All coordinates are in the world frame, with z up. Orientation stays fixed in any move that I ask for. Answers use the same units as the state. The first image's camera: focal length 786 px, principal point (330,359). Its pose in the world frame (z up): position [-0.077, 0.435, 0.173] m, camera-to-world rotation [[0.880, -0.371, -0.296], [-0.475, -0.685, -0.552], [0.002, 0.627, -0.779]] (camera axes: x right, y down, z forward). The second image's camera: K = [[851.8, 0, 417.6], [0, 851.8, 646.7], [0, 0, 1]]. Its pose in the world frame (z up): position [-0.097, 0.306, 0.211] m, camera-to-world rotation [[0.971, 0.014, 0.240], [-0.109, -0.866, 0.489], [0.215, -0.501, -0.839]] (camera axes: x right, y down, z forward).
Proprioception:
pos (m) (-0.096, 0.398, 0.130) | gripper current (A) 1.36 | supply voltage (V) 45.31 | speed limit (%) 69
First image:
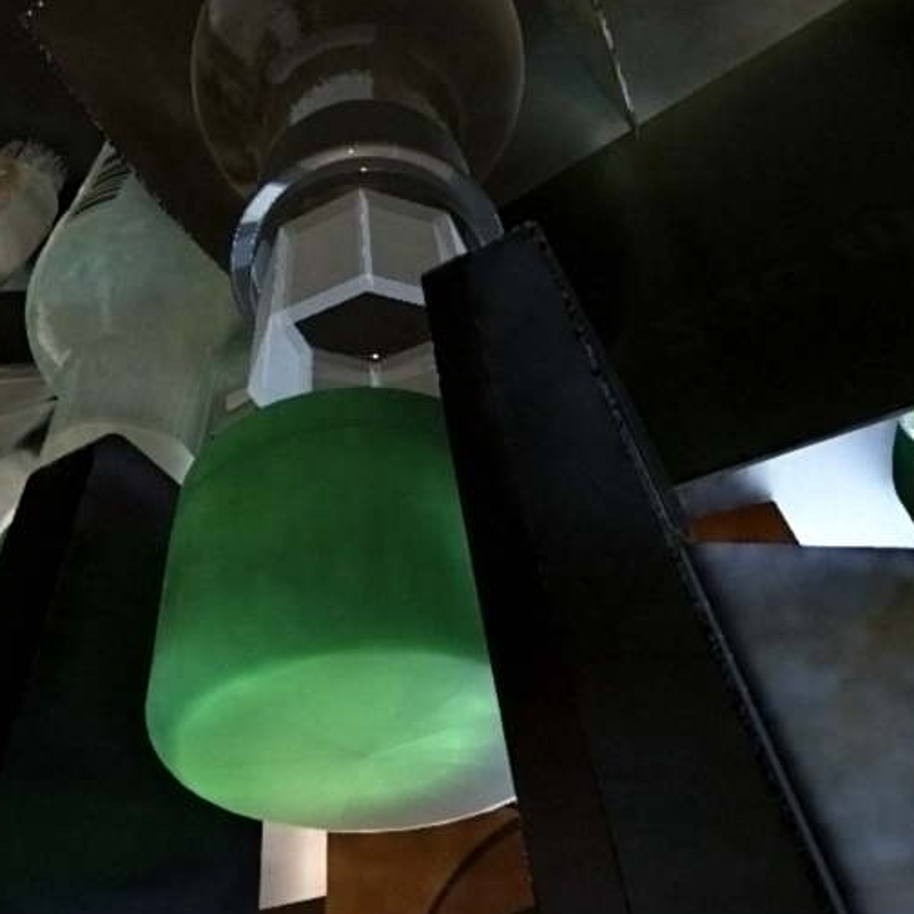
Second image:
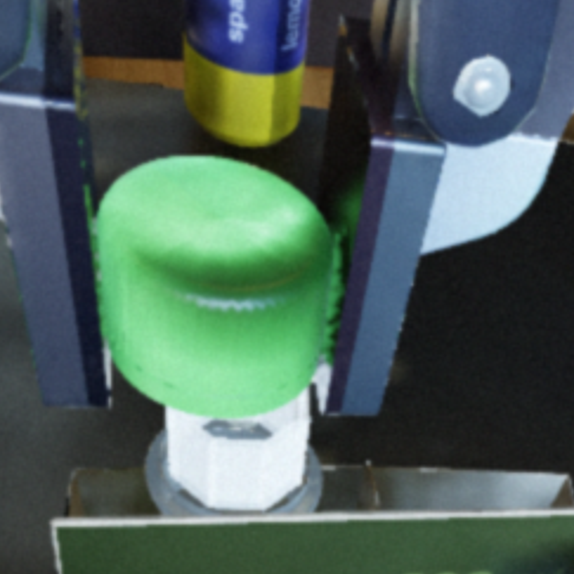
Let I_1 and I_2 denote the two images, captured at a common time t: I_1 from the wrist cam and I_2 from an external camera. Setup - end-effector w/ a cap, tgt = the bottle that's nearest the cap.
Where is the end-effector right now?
(-0.096, 0.398, 0.130)
